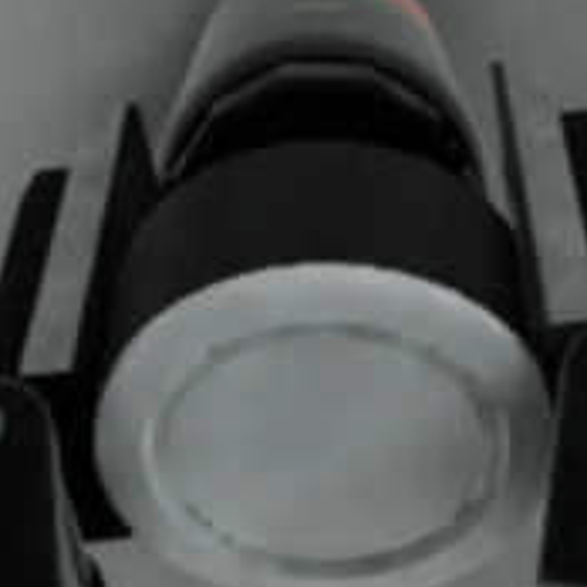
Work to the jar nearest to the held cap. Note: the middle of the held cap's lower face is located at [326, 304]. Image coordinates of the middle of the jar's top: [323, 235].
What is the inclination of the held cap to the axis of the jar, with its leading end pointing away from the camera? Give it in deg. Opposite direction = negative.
-25

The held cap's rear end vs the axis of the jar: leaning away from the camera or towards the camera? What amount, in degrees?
25° away

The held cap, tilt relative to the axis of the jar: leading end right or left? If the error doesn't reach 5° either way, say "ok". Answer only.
ok

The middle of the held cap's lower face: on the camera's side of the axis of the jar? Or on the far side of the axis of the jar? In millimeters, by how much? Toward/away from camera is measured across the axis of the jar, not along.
1.7 mm to the far side

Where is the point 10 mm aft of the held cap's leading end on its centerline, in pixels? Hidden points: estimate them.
[326, 390]

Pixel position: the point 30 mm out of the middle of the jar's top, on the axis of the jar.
[325, 354]

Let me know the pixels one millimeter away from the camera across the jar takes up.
9.2

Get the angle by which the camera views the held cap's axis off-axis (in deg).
47

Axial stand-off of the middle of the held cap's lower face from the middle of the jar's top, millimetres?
14.6 mm

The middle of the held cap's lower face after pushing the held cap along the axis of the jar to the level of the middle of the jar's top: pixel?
[324, 251]

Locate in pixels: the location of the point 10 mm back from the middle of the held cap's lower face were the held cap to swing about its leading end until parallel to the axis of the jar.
[327, 347]

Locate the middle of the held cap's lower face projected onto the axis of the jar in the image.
[324, 287]
